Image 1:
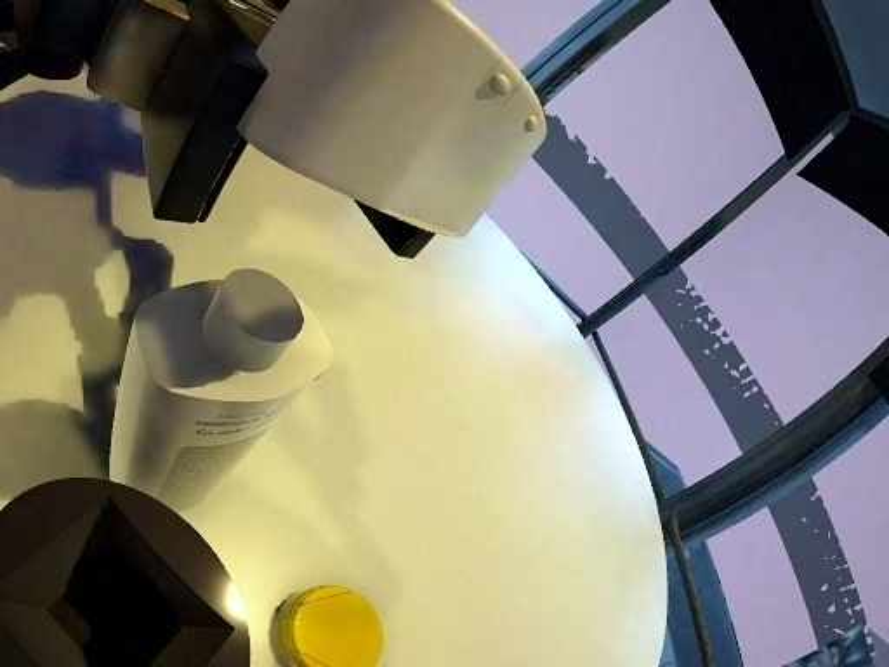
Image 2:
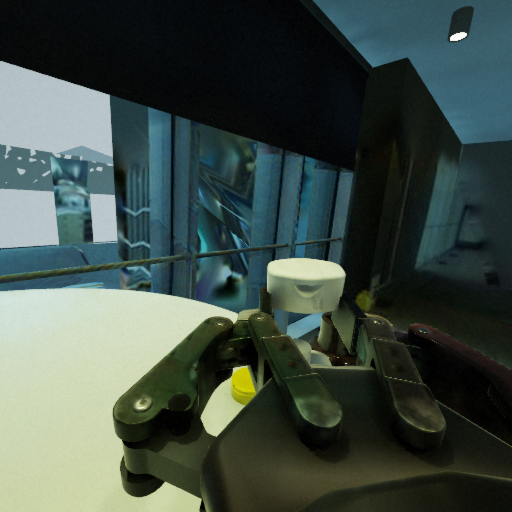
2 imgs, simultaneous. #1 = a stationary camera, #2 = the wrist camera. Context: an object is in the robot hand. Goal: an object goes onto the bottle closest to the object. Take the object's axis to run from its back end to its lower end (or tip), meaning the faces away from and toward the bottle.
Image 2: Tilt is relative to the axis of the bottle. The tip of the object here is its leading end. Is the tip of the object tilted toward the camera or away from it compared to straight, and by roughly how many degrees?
Away from the camera, 11°
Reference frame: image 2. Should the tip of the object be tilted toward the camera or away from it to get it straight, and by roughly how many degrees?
Toward the camera, 11°
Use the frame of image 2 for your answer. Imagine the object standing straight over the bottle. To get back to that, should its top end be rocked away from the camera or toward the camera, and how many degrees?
Away from the camera, 11 degrees.
